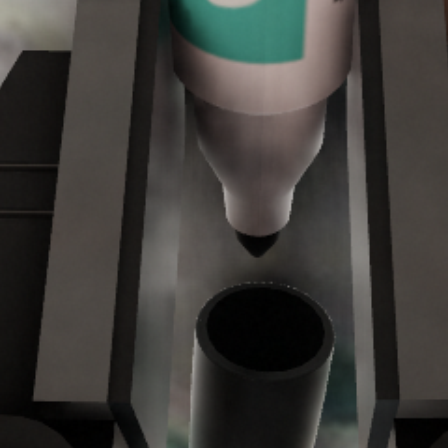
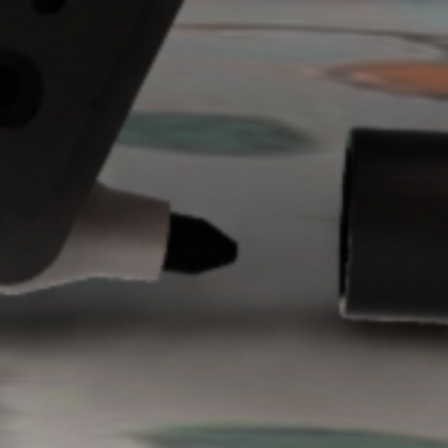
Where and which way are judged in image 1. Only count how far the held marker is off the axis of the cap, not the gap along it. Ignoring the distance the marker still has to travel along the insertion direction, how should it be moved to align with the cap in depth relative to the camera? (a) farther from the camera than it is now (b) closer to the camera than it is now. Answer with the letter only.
b
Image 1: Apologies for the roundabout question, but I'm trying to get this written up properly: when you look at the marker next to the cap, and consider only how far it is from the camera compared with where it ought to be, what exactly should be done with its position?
Move it closer to the camera
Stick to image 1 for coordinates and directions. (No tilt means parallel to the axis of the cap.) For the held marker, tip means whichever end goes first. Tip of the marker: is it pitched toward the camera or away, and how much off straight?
Away, 8°
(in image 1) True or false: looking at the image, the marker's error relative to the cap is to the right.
False
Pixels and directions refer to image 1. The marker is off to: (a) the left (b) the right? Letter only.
a
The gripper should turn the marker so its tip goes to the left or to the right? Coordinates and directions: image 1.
So the tip goes to the left.
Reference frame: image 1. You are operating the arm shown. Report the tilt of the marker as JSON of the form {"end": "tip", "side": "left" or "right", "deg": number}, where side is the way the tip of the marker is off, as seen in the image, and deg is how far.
{"end": "tip", "side": "right", "deg": 3}
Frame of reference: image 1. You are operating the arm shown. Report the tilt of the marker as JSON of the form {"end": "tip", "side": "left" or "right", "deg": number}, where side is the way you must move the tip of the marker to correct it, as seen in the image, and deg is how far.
{"end": "tip", "side": "left", "deg": 3}
